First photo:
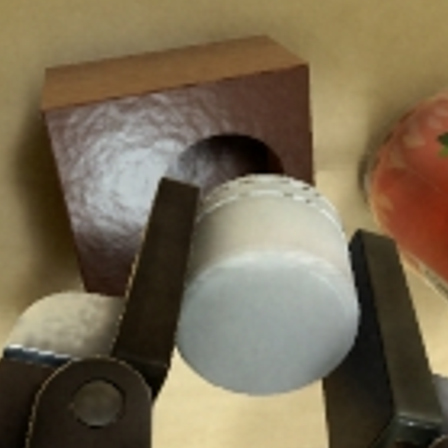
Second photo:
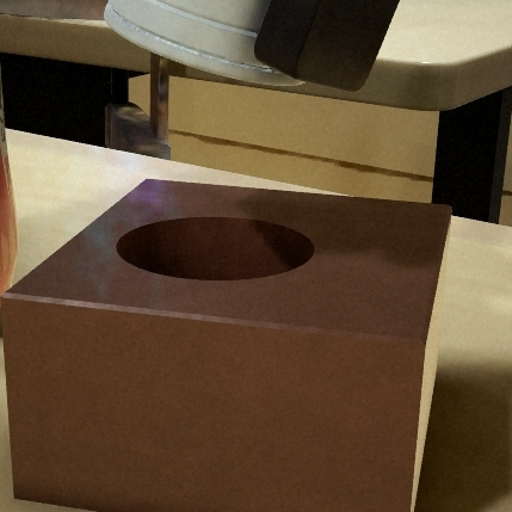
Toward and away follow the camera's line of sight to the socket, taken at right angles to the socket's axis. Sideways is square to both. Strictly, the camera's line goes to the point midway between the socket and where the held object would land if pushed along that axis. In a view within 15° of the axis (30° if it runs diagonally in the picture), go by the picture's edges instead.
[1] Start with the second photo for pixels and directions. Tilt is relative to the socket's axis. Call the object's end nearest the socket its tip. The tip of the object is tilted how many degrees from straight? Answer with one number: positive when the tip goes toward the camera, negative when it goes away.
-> -4°

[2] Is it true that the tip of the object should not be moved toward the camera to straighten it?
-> No

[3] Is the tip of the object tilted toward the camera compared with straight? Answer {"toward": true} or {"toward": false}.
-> {"toward": false}

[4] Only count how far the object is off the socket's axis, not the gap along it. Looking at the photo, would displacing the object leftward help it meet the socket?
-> No

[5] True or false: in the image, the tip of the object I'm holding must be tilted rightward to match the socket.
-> True

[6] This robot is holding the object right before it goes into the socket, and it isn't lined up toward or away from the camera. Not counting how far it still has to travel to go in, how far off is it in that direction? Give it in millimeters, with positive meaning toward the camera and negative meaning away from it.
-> +5.7 mm
